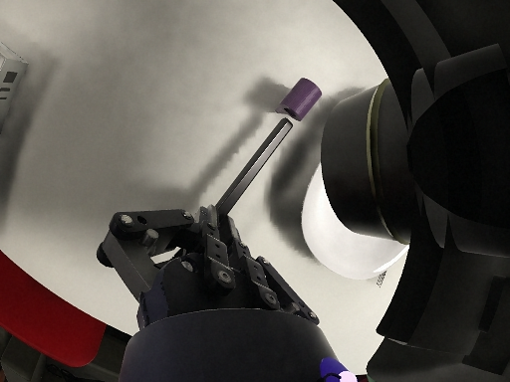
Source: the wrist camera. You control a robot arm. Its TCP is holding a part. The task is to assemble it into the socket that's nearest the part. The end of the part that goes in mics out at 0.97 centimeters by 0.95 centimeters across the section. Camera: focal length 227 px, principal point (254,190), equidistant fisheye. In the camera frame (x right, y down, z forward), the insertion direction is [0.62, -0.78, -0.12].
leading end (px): (288,120)
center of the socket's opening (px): (289,112)
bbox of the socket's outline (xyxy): [282, 108, 297, 116]
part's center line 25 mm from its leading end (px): (270,143)
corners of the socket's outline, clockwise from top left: (282,108), (287,108), (297,116), (292,116)
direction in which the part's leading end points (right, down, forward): [0.61, -0.79, -0.06]
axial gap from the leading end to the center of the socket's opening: 4.1 mm
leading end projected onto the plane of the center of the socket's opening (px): (291,116)

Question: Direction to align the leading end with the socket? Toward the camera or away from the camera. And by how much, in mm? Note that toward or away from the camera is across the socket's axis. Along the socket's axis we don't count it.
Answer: Hard to tell from this view: somewhere between 13.0 mm toward and 1.0 mm away. A closer look or another angle would help.

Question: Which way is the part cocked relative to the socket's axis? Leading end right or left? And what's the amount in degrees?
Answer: 1° left

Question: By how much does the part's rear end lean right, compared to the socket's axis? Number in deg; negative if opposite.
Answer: 1

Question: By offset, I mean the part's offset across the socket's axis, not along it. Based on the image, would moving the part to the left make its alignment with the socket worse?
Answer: No

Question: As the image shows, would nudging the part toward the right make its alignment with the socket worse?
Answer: Yes

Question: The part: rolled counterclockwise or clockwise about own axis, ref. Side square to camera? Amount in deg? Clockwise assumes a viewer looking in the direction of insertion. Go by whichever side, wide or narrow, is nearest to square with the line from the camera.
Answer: Hard to tell from this view: probably between 65° clockwise and 24° clockwise. I'd look again from closer, or from another side.

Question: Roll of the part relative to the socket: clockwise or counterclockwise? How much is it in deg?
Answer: Hard to tell from this view: probably between 37° clockwise and 3° counterclockwise. A closer look or another angle would help.

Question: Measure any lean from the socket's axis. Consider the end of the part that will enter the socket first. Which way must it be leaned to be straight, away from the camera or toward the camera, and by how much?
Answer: Toward the camera, 3°

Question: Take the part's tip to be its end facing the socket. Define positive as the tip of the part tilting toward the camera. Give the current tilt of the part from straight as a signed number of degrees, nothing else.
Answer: -3

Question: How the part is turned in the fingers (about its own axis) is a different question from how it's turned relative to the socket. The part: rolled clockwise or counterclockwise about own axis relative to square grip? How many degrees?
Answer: Unclear from this view: probably between 31° clockwise and 10° counterclockwise. I'd look again from closer, or from another side.
